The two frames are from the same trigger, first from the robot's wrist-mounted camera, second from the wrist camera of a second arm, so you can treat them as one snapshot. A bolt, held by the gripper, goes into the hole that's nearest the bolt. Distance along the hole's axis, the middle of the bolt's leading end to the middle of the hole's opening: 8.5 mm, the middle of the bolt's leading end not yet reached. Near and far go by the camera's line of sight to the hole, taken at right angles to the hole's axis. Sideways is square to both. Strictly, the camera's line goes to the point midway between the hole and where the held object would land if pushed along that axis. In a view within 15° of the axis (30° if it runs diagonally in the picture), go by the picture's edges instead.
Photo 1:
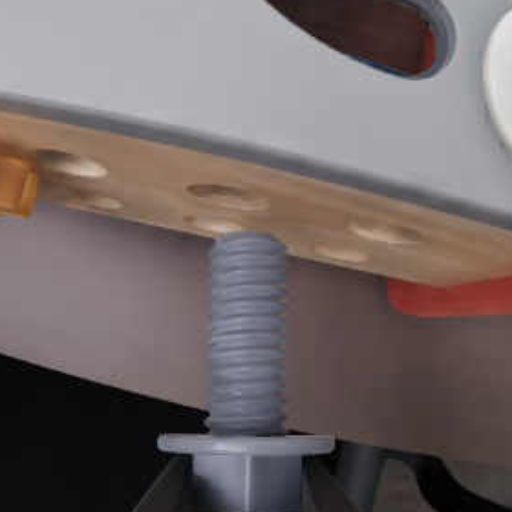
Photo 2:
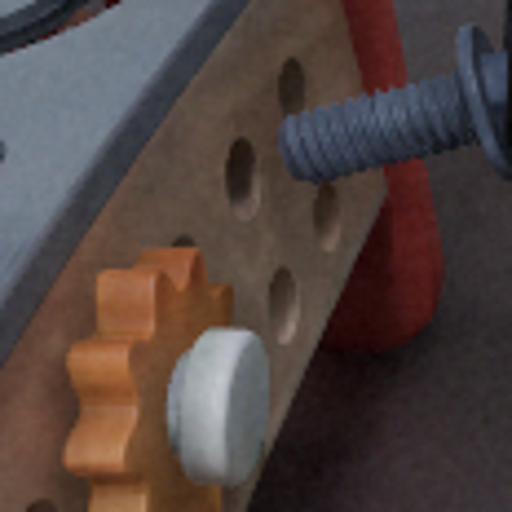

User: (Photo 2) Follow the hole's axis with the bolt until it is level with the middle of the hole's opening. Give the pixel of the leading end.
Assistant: [249, 153]
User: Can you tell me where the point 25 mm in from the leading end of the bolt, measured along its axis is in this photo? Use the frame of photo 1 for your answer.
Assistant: [249, 365]
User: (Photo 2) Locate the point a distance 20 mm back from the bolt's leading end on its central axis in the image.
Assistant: [388, 124]
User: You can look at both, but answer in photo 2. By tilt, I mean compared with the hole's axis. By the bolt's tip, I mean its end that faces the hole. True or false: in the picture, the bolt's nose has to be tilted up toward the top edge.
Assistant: True
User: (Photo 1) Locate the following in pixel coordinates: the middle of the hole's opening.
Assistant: [228, 197]
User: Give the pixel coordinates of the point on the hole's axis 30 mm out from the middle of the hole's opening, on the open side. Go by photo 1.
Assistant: [199, 340]
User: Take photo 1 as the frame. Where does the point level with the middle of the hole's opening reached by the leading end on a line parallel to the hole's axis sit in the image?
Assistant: [258, 200]
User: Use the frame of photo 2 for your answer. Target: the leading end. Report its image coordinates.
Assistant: [291, 150]
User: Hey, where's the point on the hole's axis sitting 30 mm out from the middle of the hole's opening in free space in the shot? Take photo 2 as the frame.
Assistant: [393, 172]
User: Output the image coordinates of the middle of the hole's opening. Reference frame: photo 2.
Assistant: [243, 178]
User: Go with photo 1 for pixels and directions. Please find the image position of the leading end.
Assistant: [250, 241]
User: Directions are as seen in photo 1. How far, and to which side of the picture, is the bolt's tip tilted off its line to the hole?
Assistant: 10° to the left
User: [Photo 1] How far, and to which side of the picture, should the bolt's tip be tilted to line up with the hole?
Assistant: 10° to the right
